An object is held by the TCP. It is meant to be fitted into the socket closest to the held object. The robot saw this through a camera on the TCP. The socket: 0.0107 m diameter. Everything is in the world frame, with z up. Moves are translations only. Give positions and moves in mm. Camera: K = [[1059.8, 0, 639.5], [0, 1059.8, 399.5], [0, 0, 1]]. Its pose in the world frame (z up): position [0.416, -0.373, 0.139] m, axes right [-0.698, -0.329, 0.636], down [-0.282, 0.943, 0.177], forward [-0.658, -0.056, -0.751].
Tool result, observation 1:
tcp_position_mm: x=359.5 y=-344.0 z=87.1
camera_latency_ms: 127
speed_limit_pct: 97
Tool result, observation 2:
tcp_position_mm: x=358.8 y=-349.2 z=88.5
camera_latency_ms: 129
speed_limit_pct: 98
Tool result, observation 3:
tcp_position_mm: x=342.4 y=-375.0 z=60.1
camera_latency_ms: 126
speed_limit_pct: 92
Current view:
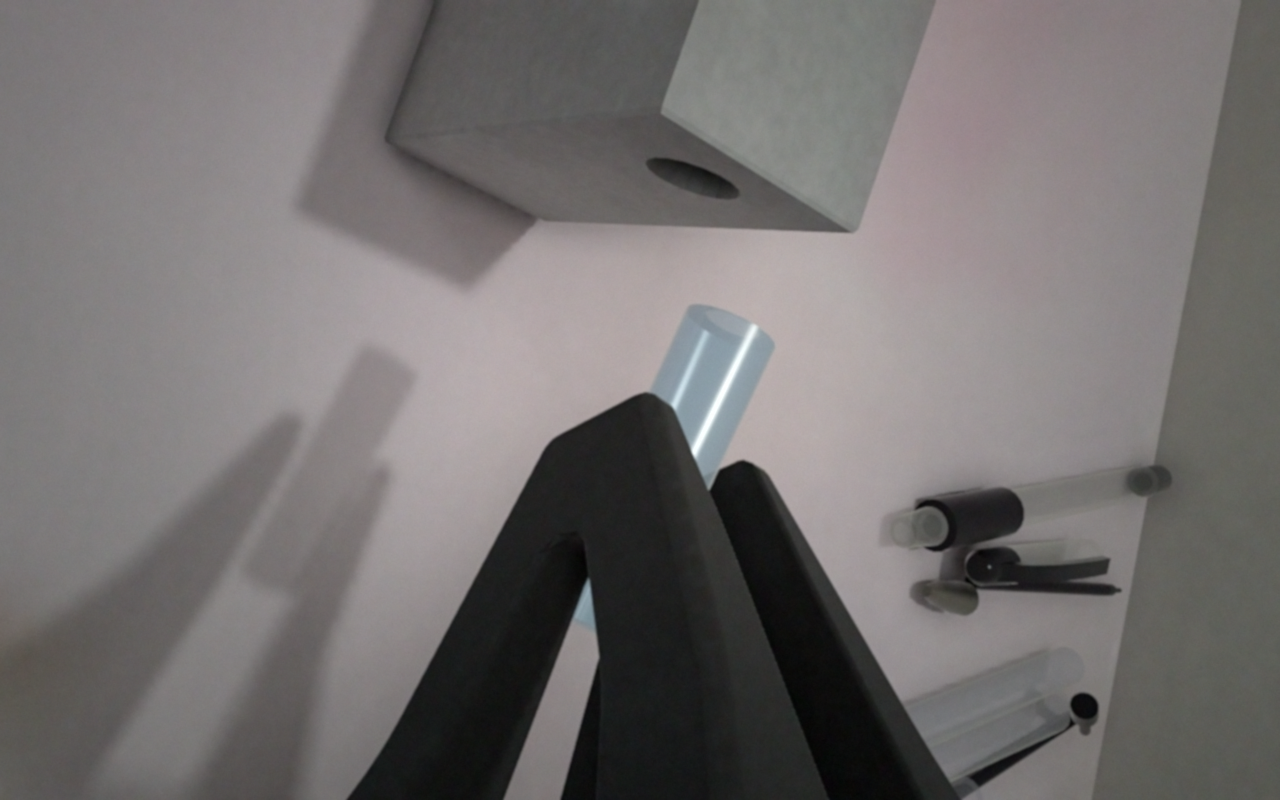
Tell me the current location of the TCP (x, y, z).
x=342.4 y=-375.0 z=60.1

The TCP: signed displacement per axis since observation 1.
x=-17.1 y=-31.0 z=-27.0

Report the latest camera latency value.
126 ms

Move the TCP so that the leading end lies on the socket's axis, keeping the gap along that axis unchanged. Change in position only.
x=4.9 y=0.0 z=-7.8
